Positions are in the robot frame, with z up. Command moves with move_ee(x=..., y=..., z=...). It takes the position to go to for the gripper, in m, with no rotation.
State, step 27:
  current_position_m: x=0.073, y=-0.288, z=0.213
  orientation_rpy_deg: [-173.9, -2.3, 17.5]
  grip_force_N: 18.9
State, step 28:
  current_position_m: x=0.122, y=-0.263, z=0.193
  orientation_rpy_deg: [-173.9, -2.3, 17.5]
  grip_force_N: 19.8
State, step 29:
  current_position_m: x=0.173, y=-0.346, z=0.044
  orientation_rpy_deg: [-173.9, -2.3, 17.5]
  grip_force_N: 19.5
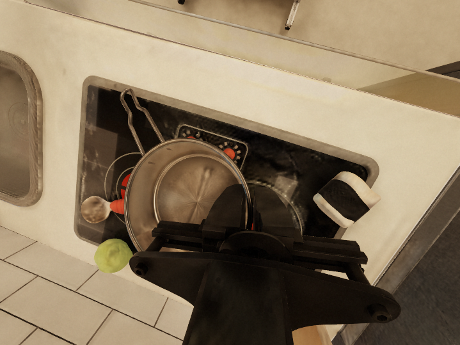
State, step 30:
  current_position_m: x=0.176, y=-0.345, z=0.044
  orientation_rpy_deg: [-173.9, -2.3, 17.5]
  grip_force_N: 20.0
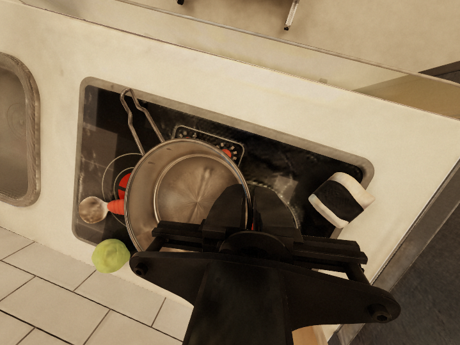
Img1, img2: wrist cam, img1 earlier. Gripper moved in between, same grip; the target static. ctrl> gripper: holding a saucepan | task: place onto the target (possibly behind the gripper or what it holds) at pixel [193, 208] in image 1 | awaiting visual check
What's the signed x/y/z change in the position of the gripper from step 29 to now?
x=0.003, y=0.001, z=0.000

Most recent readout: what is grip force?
20.0 N
